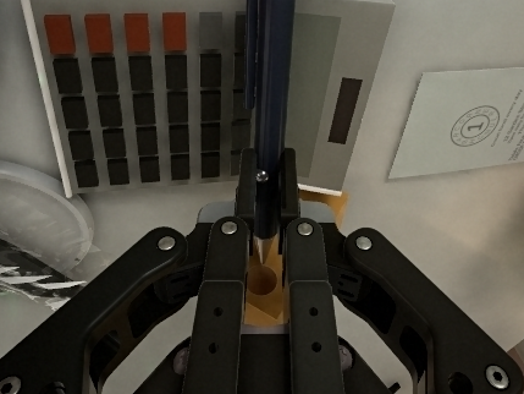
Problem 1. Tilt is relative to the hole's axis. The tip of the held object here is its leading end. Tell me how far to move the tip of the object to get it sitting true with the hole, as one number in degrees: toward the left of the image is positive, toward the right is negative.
1.8°
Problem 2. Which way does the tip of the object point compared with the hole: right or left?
Right
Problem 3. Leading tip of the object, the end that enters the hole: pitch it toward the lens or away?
Away
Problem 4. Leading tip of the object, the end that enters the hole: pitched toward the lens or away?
Toward the lens
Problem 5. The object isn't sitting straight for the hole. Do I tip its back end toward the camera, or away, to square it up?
Toward
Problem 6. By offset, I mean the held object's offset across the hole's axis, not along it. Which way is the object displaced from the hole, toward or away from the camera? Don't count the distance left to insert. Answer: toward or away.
away
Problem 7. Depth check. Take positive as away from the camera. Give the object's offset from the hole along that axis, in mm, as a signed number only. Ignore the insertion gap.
+7.9
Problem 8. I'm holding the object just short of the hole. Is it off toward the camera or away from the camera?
It's off away from the camera.
